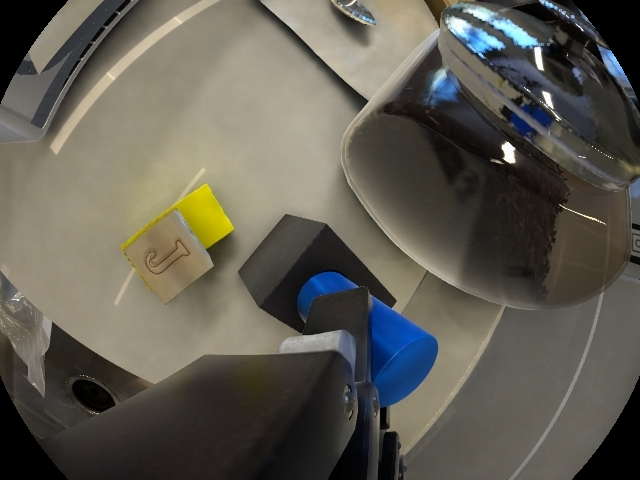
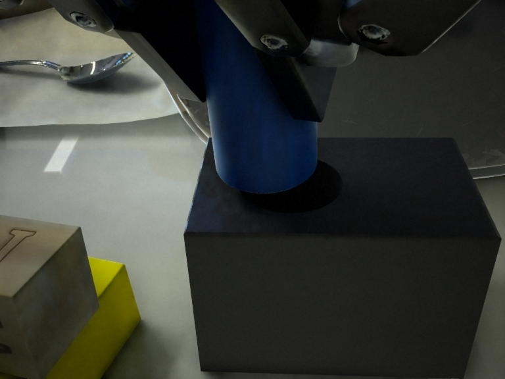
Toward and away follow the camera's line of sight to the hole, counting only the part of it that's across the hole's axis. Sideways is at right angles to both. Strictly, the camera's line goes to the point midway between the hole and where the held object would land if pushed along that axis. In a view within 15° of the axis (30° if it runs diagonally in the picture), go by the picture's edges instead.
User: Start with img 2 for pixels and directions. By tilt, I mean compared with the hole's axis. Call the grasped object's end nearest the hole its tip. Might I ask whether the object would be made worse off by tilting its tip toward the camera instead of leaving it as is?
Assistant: No
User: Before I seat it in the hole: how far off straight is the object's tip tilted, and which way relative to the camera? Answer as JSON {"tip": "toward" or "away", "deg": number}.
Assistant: {"tip": "away", "deg": 4}
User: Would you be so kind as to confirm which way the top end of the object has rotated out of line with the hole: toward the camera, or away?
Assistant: Toward
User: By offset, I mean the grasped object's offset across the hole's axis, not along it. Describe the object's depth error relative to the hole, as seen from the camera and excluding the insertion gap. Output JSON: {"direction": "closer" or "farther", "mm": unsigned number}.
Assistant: {"direction": "closer", "mm": 2}
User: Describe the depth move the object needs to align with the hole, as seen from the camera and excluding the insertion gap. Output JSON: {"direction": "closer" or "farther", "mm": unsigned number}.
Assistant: {"direction": "farther", "mm": 2}
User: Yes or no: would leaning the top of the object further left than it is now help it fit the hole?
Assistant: no
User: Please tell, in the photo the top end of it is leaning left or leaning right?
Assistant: left
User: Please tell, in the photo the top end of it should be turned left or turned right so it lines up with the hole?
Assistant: right
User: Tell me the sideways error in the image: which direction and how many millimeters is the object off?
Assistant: Left, 7 mm
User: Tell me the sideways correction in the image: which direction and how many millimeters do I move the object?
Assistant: Right, 7 mm
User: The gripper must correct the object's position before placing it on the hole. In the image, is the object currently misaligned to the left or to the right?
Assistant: To the left
